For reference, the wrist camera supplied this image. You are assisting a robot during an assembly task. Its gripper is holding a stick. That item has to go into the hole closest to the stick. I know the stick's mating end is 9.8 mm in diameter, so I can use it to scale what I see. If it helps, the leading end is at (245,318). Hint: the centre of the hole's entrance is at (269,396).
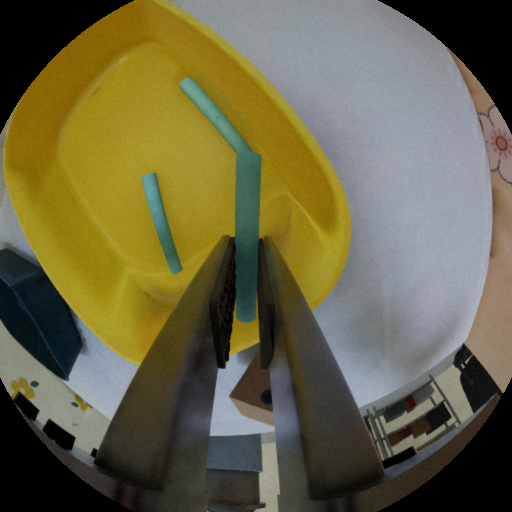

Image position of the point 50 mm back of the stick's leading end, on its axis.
(247,207)

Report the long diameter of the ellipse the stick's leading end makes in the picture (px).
20 px

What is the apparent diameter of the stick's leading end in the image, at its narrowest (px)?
9 px

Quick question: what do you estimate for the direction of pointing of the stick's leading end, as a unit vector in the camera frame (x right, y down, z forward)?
[-0.02, 0.98, 0.18]

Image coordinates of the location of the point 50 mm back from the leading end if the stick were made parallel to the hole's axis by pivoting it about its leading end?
(217,211)

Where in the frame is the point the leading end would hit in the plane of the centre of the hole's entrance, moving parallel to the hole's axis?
(269,391)

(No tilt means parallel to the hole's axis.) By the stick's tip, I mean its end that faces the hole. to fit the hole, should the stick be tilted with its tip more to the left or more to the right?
right

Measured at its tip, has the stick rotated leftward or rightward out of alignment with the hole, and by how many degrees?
Leftward, 15°

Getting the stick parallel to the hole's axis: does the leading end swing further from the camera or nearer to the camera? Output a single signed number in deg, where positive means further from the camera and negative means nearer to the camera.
9

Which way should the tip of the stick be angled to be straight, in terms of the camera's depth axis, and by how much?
Away from the camera, 9°

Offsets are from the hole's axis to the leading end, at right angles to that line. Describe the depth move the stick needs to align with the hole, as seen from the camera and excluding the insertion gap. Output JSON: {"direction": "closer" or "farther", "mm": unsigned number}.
{"direction": "closer", "mm": 4.7}

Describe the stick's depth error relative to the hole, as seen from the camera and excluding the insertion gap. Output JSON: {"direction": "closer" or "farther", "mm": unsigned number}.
{"direction": "farther", "mm": 4.7}
